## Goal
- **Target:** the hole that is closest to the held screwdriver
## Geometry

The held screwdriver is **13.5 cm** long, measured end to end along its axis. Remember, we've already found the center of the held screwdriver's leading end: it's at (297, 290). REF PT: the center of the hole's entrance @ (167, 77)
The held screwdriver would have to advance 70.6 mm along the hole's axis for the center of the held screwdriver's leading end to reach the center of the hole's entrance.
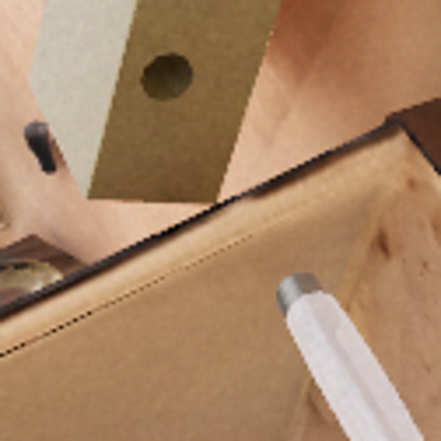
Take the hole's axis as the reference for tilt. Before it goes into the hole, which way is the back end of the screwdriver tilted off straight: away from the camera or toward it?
The back end is tilted 4° toward the camera.
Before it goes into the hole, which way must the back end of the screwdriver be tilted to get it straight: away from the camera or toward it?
The back end must be tilted 4° away from the camera.
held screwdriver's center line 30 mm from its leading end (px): (359, 392)
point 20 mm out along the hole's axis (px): (199, 131)
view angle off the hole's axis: 37°
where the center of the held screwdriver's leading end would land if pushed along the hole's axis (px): (172, 79)
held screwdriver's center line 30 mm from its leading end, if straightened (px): (362, 400)
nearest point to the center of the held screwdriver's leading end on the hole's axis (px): (292, 288)
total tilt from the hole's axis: 4°
